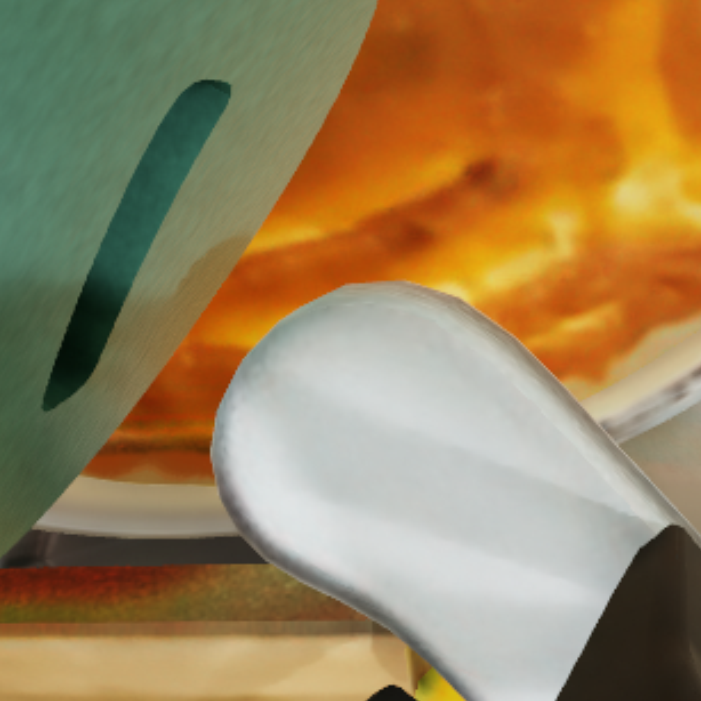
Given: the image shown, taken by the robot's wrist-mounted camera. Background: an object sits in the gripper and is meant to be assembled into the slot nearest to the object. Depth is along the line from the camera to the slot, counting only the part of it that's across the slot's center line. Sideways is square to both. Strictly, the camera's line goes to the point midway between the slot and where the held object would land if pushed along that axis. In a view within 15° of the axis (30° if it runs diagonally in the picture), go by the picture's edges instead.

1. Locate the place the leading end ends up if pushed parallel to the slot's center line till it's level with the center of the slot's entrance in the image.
(124, 249)

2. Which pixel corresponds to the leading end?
(263, 339)

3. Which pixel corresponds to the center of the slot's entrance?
(123, 254)

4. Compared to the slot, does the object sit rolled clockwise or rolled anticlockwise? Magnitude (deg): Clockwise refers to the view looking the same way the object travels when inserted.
10 degrees anticlockwise

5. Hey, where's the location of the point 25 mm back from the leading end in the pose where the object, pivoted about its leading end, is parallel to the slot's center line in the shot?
(456, 474)

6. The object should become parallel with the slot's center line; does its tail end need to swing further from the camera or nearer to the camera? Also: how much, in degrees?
1 degree nearer

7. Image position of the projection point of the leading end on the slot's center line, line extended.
(261, 344)

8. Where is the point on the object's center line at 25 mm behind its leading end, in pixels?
(422, 509)

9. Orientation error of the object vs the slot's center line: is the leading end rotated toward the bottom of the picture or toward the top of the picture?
Up

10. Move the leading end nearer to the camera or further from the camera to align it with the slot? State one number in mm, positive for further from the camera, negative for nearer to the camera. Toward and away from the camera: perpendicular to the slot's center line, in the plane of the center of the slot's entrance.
0.4

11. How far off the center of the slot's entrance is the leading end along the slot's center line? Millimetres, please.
18.8 mm

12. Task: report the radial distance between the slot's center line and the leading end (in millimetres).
0.7
